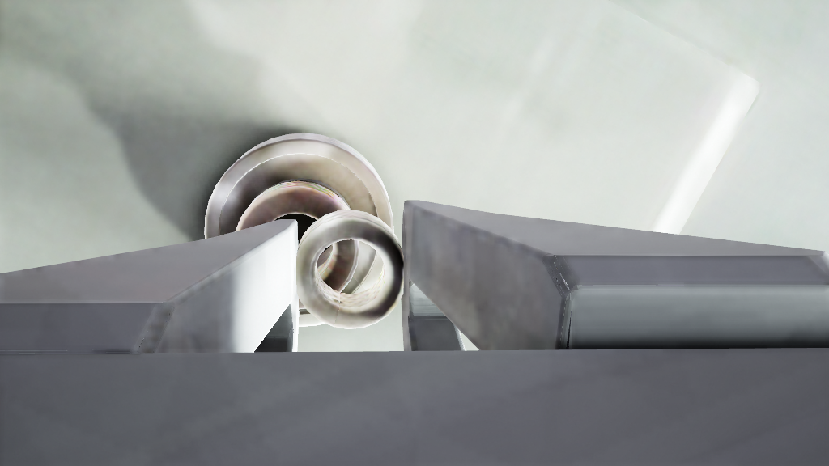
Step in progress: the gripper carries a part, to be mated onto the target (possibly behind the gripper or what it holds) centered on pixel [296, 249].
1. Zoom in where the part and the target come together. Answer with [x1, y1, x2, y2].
[190, 50, 550, 410]
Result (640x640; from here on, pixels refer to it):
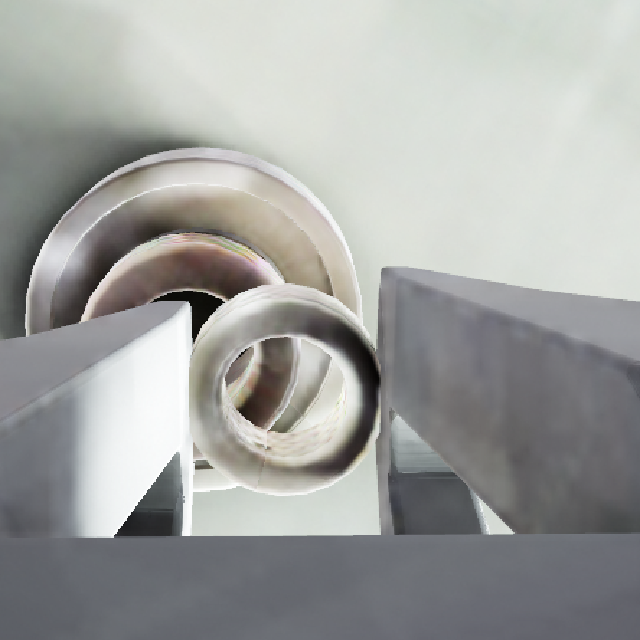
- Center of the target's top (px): [188, 355]
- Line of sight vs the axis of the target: 12.8°

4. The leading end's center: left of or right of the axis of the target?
Right

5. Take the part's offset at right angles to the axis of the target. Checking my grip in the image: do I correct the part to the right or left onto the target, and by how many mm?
Left, 8.0 mm
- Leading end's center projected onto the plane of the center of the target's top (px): [284, 370]
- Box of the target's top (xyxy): [75, 245, 301, 462]

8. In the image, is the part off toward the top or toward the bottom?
Bottom

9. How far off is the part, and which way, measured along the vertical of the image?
1.5 mm toward the bottom
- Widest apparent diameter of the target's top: 227 px
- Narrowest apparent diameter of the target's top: 216 px
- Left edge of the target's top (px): [74, 356]

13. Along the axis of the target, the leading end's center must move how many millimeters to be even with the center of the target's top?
Unclear from nearly end-on: roughly 0 to 8 mm. A side view would settle it.
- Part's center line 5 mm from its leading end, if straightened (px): [284, 389]
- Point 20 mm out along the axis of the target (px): [171, 414]
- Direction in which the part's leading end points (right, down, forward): [-0.08, -0.19, 0.98]
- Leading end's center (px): [284, 375]
